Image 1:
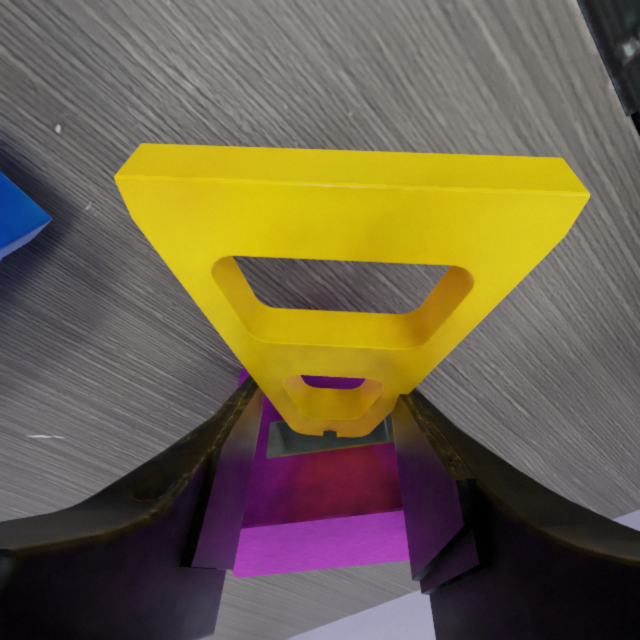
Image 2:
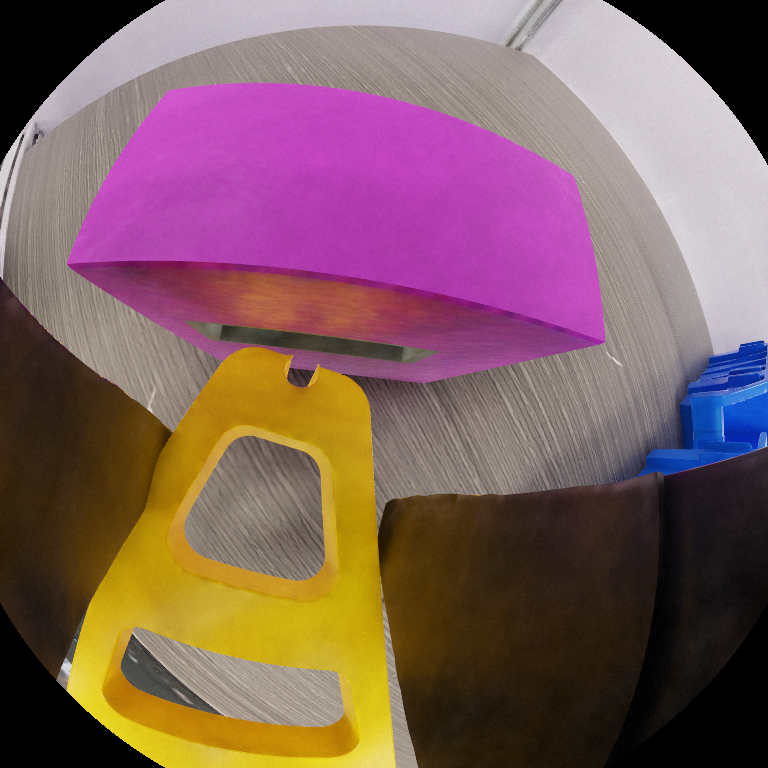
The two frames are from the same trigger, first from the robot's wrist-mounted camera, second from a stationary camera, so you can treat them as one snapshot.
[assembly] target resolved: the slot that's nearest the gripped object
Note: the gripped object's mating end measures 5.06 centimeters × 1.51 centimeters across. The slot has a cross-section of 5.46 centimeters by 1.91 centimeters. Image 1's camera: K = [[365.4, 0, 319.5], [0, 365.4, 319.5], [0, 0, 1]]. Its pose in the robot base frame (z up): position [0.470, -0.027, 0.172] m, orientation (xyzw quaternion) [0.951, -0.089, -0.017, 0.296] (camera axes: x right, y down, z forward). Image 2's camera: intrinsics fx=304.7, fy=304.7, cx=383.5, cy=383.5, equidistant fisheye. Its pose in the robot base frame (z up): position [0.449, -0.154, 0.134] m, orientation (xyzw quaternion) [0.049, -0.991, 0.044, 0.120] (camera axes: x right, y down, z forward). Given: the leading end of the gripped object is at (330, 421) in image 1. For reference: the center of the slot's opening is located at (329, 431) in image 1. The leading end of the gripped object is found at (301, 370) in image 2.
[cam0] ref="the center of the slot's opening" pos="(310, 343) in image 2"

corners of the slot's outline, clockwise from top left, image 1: (276, 423), (383, 408), (389, 440), (273, 455)
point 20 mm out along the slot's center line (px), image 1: (322, 403)
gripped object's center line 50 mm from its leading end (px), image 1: (334, 362)
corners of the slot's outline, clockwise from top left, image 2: (197, 322), (425, 350), (402, 361), (219, 340)
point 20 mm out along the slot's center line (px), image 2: (302, 422)
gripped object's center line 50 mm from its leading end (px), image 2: (249, 570)
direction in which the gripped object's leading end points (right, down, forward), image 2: [0.19, -0.90, 0.39]
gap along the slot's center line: 7.1 mm
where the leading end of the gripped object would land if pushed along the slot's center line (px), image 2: (305, 342)
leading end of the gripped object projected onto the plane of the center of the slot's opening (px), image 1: (332, 431)

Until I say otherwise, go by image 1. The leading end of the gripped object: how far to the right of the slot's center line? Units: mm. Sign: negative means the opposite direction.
+1.4

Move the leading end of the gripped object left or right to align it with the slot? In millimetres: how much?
left, 1.4 mm

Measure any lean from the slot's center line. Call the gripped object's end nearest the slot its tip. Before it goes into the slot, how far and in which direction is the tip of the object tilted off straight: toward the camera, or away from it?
17° away from the camera

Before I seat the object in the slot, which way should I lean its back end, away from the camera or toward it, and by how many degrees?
Away from the camera, by 17 degrees.

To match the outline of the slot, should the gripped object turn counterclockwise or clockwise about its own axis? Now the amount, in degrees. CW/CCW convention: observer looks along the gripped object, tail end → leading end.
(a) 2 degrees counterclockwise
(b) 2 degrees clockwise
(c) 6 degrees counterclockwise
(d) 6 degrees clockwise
c

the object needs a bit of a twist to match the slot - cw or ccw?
ccw

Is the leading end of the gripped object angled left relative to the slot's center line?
yes

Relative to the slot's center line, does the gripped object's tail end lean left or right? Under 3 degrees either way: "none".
right
